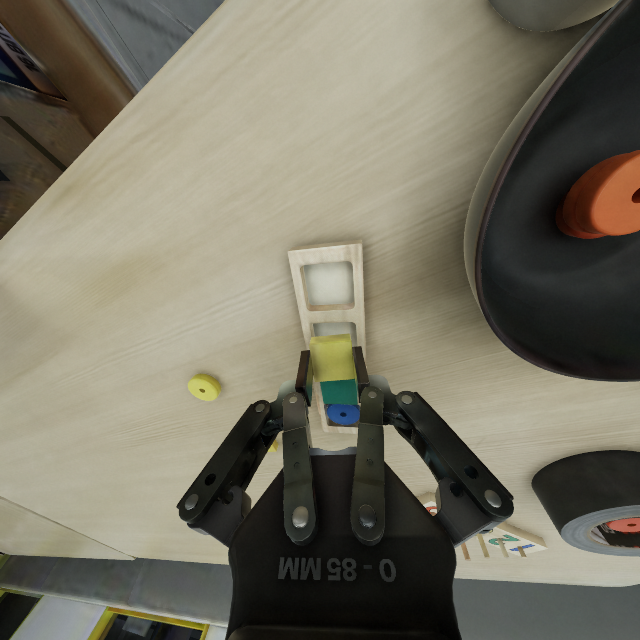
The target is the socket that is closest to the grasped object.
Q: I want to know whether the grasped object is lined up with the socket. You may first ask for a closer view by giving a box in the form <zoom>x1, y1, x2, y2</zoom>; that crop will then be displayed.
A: <zoom>280, 310, 380, 410</zoom>
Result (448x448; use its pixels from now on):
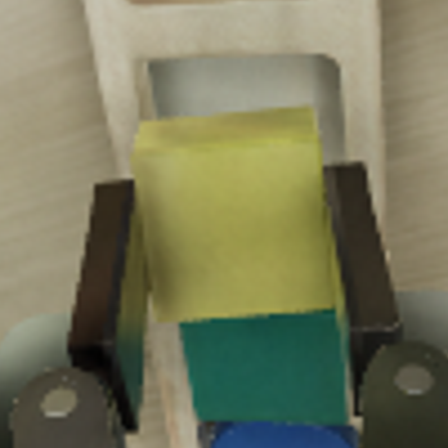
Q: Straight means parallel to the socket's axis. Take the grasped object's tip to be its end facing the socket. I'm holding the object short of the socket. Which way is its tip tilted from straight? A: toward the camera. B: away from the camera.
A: B
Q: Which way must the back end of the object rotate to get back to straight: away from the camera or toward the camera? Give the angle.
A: Away from the camera, 15°
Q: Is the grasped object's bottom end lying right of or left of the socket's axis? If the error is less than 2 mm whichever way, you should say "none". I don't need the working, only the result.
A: none
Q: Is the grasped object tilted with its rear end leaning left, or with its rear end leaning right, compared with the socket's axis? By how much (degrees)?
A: 3° right
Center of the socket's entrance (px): (243, 141)
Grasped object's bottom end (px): (235, 192)
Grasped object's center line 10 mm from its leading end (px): (234, 216)
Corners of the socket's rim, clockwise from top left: (130, 61), (341, 52), (350, 217), (158, 219)
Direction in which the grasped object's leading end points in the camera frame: [0.06, -0.28, 0.96]
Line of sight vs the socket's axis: 36°
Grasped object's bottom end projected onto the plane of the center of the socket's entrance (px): (242, 143)
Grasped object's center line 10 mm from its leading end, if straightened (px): (230, 228)
